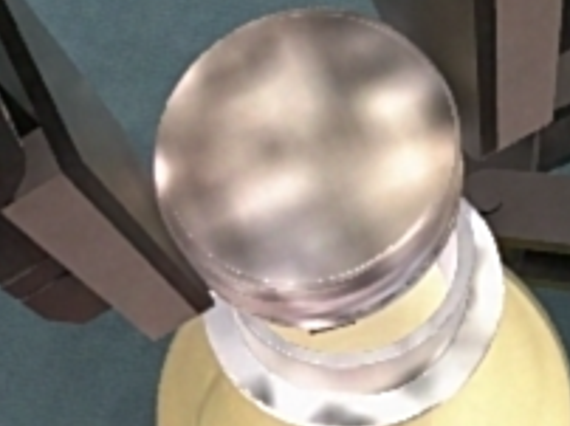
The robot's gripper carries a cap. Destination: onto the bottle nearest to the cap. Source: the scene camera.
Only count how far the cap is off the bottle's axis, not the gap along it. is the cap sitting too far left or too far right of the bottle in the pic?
too far left

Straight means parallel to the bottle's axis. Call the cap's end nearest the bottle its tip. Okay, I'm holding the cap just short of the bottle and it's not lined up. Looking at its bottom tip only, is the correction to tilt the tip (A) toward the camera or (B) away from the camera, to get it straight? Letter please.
A

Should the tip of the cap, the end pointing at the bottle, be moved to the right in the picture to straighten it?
No

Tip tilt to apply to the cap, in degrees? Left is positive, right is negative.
+2.9°

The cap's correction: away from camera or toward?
Toward the camera.

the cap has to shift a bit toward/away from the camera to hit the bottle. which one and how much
toward, 5.3 mm
